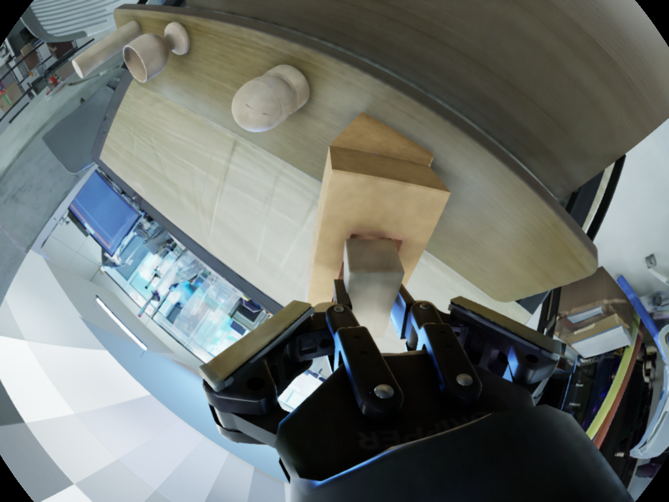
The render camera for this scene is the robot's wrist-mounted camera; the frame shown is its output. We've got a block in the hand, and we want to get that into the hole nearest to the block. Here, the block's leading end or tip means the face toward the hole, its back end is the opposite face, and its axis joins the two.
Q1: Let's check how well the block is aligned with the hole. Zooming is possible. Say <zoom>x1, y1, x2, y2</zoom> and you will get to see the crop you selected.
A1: <zoom>310, 190, 450, 330</zoom>
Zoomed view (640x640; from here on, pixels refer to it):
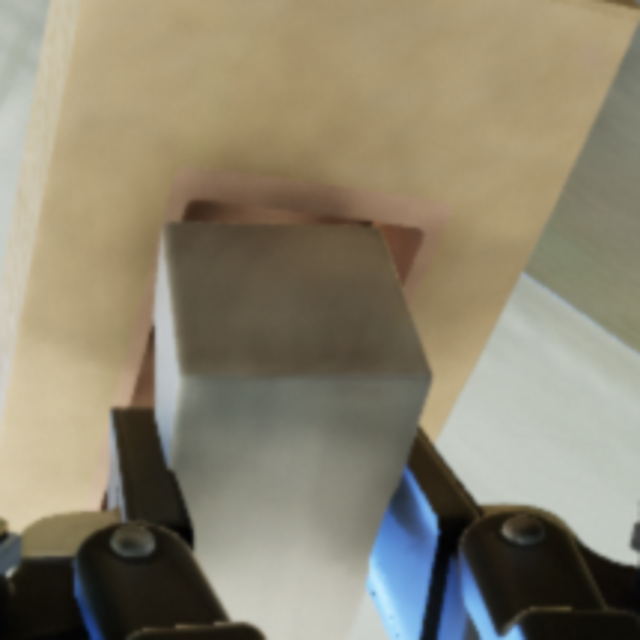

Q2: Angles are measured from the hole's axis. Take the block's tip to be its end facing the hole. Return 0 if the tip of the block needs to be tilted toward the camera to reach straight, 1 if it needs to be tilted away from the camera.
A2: 0

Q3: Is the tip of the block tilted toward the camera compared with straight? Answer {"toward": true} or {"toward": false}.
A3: {"toward": false}

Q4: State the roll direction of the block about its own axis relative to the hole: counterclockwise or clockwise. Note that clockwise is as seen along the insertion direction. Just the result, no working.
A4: counterclockwise

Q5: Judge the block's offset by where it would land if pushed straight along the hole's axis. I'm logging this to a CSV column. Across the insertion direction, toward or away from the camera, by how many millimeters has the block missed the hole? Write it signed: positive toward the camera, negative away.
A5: 5

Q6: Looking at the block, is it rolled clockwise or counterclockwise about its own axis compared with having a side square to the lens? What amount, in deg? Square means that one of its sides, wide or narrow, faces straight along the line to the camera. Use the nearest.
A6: clockwise, 14.6°

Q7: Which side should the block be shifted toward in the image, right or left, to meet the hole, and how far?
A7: Right, 1 mm

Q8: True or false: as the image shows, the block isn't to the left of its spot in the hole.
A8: False
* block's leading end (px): [244, 394]
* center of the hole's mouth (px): [248, 387]
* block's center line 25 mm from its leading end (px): [268, 527]
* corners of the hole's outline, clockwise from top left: [188, 197], [427, 229], [293, 529], [97, 515]
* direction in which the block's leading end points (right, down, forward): [-0.05, -0.62, 0.78]
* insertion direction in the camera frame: [-0.05, -0.65, 0.76]
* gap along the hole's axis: 6 mm
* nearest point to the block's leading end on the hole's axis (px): [254, 417]
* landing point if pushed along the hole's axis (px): [239, 364]
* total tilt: 2.1°
